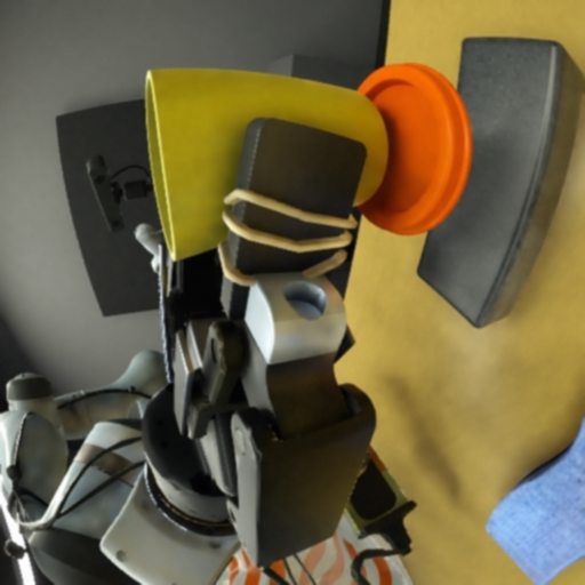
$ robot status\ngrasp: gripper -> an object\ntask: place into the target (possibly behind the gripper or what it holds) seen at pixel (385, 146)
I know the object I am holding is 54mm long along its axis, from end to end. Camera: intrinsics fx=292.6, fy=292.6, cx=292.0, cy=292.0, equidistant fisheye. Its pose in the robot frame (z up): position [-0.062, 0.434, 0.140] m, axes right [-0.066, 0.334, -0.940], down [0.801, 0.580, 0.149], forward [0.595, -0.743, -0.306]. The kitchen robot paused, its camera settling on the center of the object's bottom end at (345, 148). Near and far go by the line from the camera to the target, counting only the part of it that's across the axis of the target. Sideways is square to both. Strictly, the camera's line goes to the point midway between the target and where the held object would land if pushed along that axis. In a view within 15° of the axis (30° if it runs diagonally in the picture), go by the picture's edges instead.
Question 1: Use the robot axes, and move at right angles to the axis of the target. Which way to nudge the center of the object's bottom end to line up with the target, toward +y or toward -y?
+y
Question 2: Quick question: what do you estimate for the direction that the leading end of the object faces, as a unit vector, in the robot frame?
[-0.03, -0.17, -0.98]
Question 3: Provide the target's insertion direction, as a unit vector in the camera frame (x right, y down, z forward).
[0.94, -0.15, 0.31]
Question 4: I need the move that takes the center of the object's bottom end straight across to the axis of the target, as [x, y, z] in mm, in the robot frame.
[-3.2, 10.2, 0.0]
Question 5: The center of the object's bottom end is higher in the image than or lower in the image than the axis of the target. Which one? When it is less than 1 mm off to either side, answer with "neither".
lower
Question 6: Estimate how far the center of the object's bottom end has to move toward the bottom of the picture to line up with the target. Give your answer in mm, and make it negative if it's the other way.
-1.8
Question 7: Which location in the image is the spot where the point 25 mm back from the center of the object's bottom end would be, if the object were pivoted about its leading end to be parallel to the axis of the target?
(263, 145)
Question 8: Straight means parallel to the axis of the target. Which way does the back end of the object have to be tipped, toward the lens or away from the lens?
Away from the lens
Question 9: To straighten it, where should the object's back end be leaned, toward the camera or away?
It should be leaned away from the camera.
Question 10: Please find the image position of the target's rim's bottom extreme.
(378, 212)
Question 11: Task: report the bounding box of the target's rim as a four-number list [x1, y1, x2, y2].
[349, 80, 436, 214]
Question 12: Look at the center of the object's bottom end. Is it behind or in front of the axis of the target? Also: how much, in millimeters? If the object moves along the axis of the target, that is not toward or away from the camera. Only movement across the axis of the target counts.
10.6 mm behind
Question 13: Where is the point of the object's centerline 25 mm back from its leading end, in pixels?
(269, 150)
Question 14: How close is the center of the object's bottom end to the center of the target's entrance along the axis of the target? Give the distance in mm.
6.8 mm
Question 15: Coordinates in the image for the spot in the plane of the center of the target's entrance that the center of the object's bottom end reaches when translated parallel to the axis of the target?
(364, 149)
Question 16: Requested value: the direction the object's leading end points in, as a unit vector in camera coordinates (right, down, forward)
[0.87, -0.27, 0.41]
